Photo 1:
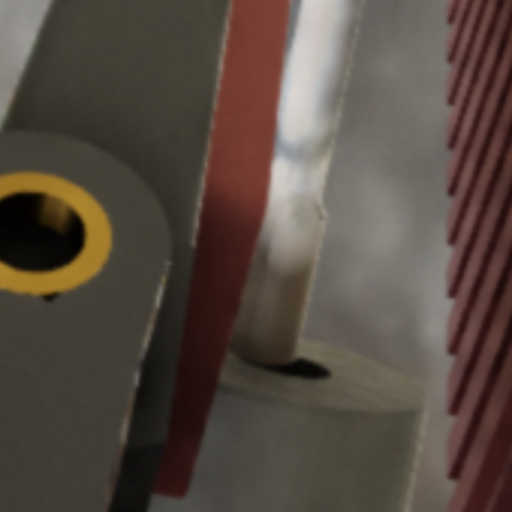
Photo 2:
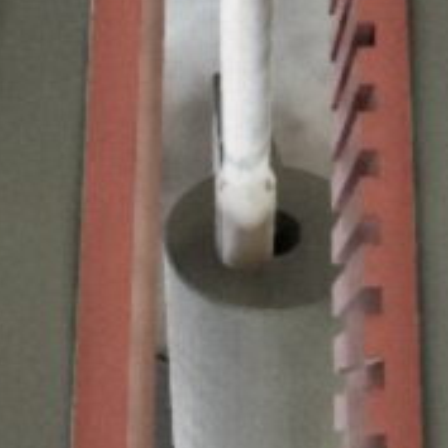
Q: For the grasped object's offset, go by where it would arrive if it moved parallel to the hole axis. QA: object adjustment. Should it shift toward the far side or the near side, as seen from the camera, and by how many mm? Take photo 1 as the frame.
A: Far side, 4.5 mm
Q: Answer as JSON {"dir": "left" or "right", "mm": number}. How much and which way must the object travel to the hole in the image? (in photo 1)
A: {"dir": "right", "mm": 2.1}
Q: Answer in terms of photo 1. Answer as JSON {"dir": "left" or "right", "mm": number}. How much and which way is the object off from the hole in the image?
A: {"dir": "left", "mm": 2.1}
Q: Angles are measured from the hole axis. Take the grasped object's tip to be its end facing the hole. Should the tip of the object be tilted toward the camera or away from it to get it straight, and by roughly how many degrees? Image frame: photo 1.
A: Toward the camera, 7°
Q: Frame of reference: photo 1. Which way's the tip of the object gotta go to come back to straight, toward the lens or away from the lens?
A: Toward
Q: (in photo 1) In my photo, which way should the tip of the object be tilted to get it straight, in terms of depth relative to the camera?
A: Toward the camera
